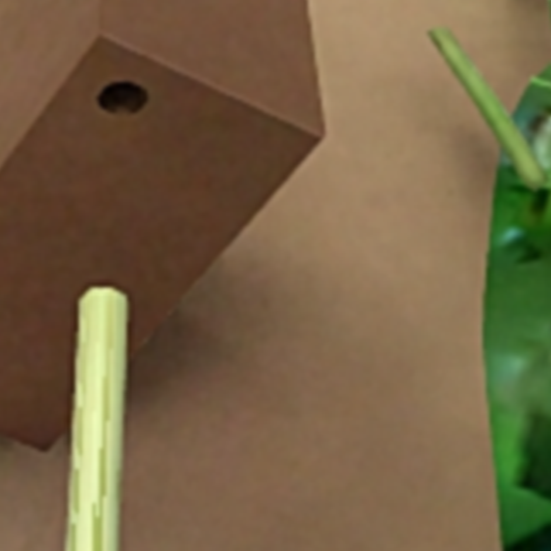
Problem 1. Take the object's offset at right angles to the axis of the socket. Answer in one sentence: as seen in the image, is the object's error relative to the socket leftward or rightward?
Its error is leftward.
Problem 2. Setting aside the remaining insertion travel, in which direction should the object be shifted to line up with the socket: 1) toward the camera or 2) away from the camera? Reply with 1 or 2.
1
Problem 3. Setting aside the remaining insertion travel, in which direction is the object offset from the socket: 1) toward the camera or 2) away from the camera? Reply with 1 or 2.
2
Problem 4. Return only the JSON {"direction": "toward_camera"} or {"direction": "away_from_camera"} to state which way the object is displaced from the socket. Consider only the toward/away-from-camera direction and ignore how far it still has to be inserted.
{"direction": "away_from_camera"}
